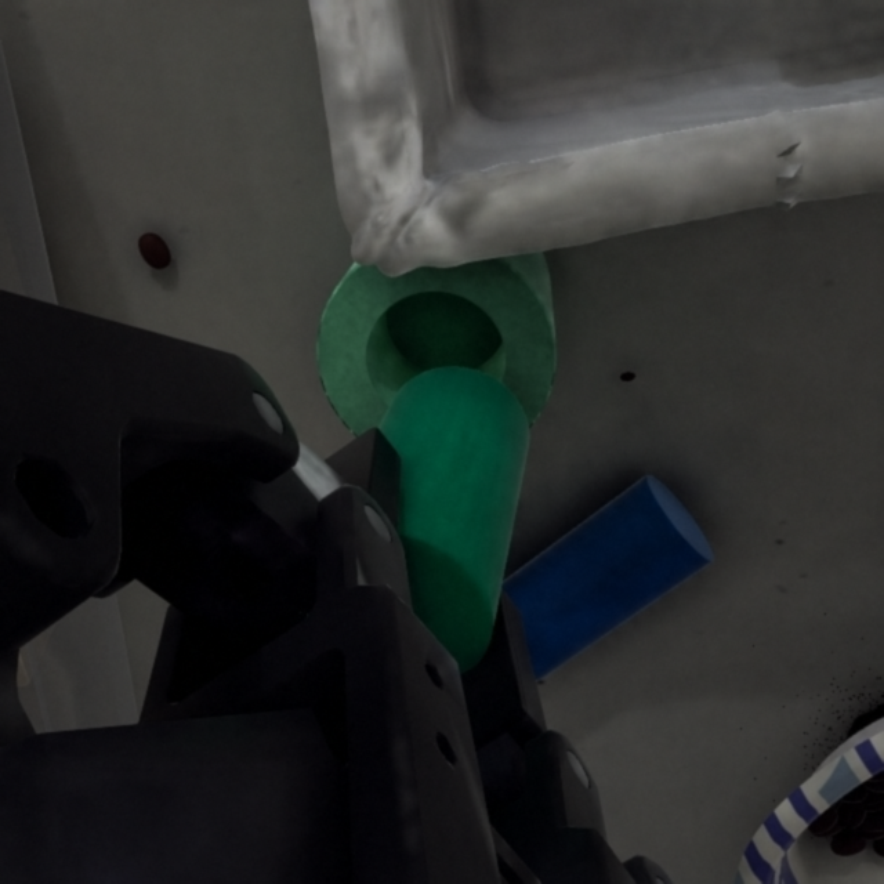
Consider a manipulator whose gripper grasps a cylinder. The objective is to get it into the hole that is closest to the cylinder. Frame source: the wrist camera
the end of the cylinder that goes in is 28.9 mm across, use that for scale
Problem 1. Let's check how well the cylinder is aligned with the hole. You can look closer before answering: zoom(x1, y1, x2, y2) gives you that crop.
zoom(270, 200, 750, 680)
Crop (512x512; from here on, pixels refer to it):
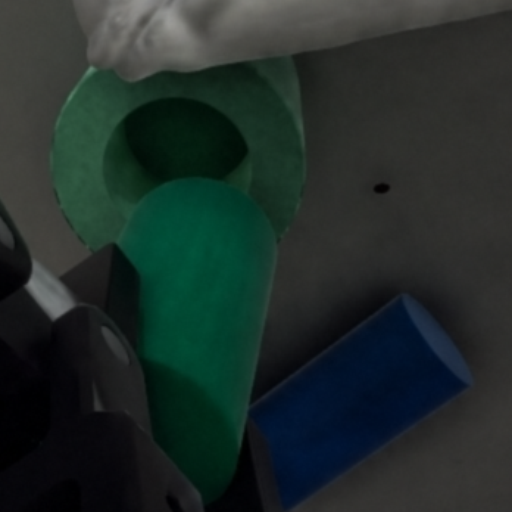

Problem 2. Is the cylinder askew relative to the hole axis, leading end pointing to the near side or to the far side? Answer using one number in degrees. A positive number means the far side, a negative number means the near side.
-5

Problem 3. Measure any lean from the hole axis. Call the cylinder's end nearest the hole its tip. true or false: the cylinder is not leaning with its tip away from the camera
true

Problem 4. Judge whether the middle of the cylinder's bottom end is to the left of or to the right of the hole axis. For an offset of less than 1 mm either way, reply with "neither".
right

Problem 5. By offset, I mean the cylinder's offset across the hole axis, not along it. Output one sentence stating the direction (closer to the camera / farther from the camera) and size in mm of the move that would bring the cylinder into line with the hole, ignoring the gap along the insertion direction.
Move it 7.2 mm closer to the camera.

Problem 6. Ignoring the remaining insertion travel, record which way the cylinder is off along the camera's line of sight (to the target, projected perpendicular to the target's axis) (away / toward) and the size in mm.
Away, 7.2 mm

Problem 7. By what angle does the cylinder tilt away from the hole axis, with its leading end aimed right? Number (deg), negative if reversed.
4

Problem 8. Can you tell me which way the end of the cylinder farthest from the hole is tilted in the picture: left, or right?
Left
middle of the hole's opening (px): [176, 170]
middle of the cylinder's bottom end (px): [200, 248]
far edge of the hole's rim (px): [162, 238]
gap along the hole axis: 19.1 mm
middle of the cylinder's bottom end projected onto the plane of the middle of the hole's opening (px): [206, 211]
